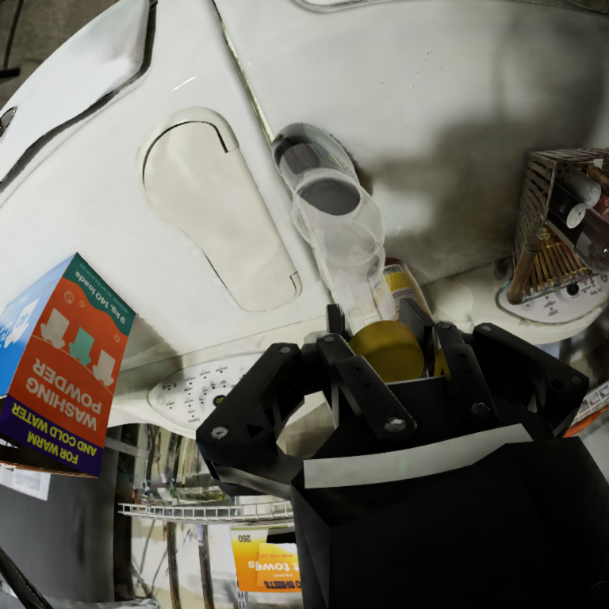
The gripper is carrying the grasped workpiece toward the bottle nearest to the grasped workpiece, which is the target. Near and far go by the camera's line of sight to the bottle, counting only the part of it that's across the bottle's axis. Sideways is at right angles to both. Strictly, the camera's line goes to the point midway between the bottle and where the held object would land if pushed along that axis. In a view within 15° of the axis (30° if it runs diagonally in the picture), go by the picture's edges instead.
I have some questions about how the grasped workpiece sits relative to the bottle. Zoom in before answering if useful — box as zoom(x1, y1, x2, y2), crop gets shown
zoom(320, 260, 450, 390)
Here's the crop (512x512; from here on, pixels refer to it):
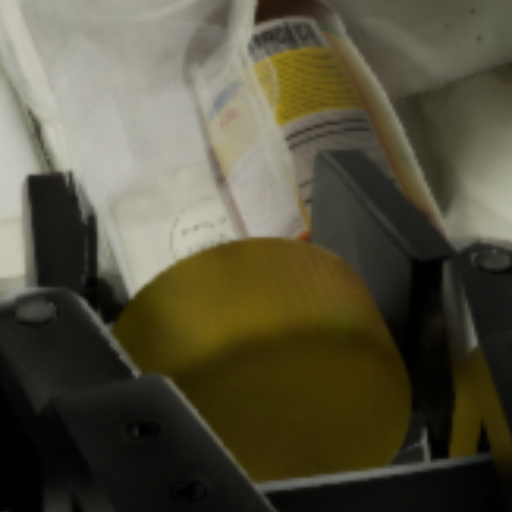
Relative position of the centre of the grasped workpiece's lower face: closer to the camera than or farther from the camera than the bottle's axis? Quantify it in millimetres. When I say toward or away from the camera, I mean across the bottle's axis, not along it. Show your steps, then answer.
Leading end at (241,351), bottle at (195,217)
Gap along the axis ≈ 17.4 mm
Pushed straight on, it lands at (207,243)
Its miss has a component of 28.7 px farther from the camera
Scale that way ≈ 4.56 px/mm
Offset = 28.7 / 4.56 = 6.3 mm
So: Farther, 6.3 mm
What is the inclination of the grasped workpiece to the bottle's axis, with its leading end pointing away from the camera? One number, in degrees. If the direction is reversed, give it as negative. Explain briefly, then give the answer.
If it were straight, the grasped workpiece would be seen about 60° from end-on
It's seen about 42° from end-on
Its back end leans 60 - 42 = 18° closer to the camera, so its leading end points farther from the camera
So: 18
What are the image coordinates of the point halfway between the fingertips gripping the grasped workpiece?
(195,219)
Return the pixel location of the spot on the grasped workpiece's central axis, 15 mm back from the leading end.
(270,433)
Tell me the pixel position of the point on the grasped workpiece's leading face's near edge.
(206,245)
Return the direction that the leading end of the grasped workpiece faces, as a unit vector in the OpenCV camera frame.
[-0.02, -0.51, 0.86]
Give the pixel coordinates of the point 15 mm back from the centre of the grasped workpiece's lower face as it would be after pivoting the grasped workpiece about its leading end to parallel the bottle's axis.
(273,456)
